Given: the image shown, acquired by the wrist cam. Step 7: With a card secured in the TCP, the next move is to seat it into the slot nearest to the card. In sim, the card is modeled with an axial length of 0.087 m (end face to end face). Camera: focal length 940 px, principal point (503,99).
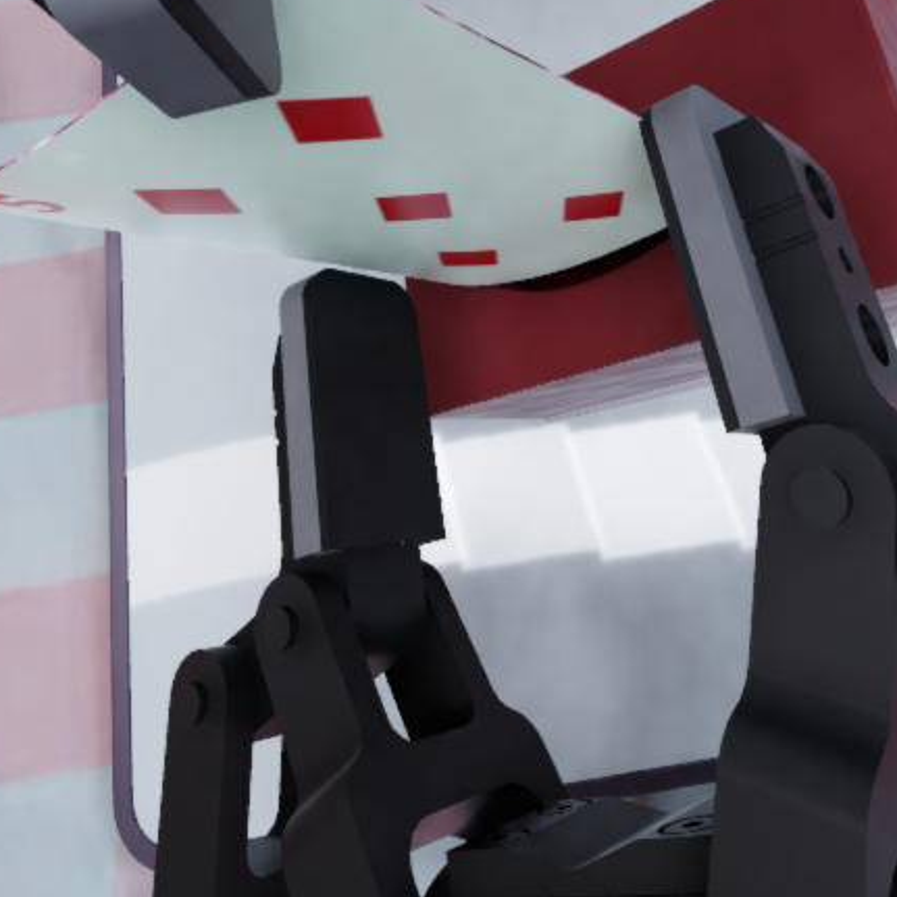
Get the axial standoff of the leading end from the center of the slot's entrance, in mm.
6.8 mm
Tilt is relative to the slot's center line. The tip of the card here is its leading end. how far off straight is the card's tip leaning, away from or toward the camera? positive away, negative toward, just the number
+3.0°
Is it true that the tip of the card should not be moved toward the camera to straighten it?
No
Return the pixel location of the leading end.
(598,246)
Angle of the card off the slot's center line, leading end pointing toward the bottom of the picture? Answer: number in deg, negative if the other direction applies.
1.1
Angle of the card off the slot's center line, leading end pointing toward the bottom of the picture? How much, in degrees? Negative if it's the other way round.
1.1
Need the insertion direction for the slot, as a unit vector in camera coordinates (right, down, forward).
[0.64, 0.25, 0.73]
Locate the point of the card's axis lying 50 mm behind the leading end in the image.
(375,186)
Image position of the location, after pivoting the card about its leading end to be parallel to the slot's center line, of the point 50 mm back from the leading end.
(359,190)
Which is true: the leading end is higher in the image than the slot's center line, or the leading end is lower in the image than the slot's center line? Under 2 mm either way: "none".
none
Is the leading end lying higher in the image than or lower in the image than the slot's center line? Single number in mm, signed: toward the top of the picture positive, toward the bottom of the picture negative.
-0.4
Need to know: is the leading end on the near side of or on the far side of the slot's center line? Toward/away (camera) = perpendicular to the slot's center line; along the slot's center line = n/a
Near side
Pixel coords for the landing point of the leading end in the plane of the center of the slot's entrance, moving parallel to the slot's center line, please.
(622,251)
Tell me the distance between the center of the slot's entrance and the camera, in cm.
15.7 cm
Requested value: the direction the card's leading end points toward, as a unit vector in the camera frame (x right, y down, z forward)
[0.59, 0.26, 0.76]
